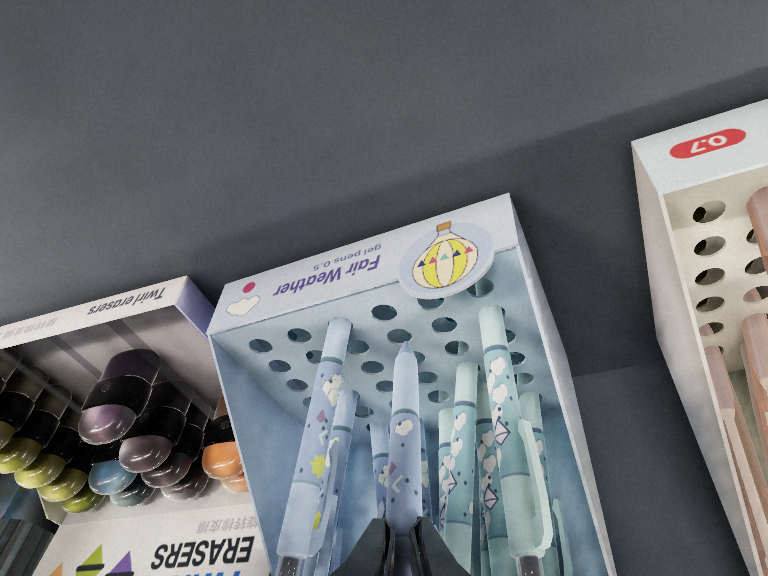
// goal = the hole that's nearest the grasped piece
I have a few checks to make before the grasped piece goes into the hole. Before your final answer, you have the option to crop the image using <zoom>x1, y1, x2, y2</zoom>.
<zoom>330, 300, 440, 410</zoom>
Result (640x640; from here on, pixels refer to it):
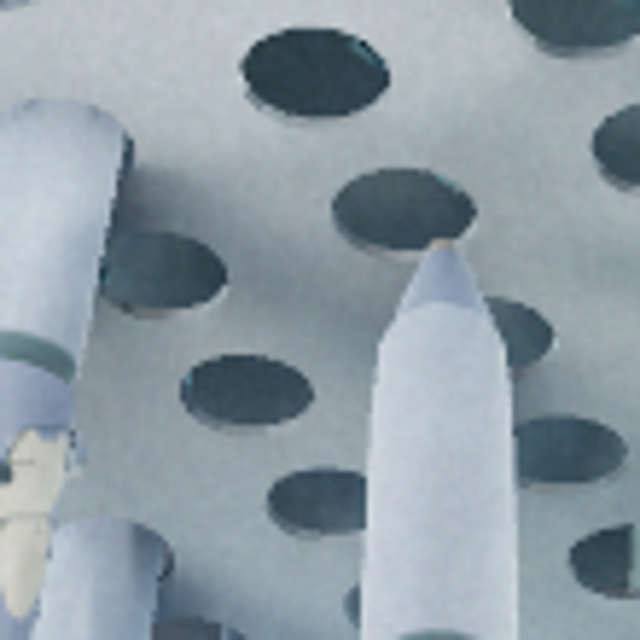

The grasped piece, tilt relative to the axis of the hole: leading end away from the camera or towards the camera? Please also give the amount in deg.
Away, 16 deg

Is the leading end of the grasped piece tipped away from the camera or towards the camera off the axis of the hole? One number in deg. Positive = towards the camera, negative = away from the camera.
-16

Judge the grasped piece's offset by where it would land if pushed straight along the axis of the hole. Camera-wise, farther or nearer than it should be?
Nearer

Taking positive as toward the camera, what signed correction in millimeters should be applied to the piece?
-3 mm
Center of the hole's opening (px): (404, 214)
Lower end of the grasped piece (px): (444, 250)
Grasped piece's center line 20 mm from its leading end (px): (441, 406)
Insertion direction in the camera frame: [0.05, -0.69, 0.72]
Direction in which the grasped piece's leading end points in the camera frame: [0.05, -0.48, 0.88]

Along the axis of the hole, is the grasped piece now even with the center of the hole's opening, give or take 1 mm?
No
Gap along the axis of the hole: 0.006 m
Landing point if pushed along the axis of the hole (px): (445, 194)
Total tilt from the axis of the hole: 16 deg
